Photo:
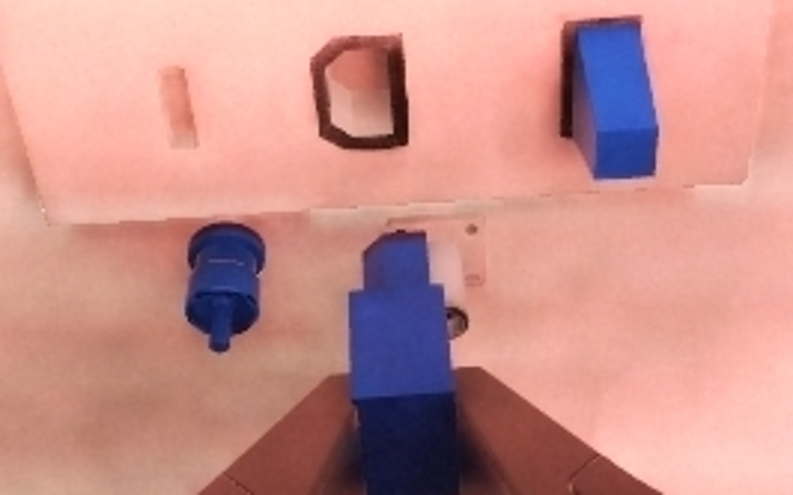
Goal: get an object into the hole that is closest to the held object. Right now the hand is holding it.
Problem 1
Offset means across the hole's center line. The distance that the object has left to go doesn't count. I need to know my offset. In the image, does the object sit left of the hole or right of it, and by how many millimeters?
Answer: Right of it, 4.1 mm

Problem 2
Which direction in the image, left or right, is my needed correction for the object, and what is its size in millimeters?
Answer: Left, 4.1 mm

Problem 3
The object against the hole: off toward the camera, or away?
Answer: away

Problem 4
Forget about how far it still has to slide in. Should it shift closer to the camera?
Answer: Yes

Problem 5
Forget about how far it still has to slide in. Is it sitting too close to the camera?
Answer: No
